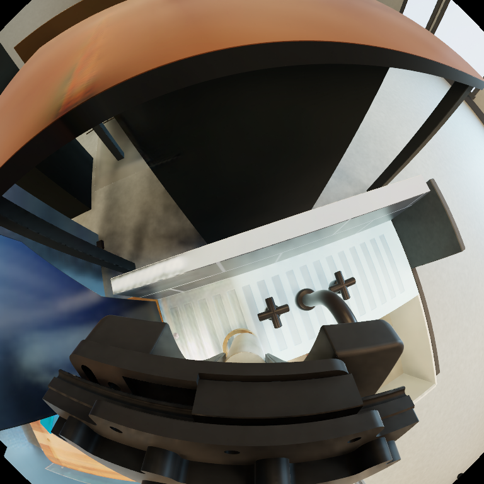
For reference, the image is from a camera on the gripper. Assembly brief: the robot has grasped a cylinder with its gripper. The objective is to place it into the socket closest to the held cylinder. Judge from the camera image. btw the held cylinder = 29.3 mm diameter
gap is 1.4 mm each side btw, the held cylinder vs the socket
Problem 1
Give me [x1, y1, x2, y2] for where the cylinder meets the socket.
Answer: [190, 290, 290, 390]
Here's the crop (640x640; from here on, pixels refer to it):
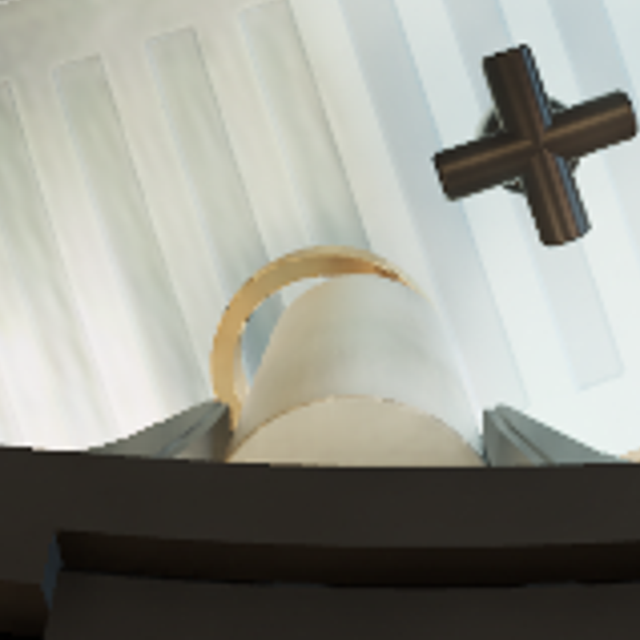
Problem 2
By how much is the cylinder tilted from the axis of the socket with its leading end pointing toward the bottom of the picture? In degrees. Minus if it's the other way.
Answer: -1
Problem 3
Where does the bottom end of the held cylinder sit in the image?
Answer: (360, 362)
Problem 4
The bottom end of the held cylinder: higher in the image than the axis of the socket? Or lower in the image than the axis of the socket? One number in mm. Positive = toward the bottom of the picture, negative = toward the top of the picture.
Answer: -4.2
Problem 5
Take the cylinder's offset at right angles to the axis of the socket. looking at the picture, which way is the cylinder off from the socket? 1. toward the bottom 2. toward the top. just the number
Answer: 2
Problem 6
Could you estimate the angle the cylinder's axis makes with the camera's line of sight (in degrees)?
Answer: 12
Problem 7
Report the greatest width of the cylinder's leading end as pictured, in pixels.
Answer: 186
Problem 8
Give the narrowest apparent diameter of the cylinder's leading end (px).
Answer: 175
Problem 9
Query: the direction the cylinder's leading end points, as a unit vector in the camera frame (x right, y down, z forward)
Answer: [0.02, 0.27, 0.96]
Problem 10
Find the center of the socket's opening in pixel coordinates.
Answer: (329, 368)
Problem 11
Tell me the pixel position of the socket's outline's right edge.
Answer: (425, 368)
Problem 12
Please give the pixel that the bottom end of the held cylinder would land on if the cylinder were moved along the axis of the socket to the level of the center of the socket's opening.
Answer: (361, 344)
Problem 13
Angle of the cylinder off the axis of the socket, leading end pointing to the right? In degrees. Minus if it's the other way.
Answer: 0
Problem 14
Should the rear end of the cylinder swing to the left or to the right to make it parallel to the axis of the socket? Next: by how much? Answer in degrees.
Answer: 0 deg
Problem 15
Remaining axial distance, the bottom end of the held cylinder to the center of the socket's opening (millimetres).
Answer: Hard to tell when looking along the axis: roughly 10 to 35 mm. A side view would help.
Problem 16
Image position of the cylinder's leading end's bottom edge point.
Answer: (360, 449)
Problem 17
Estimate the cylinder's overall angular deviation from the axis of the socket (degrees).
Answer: 1
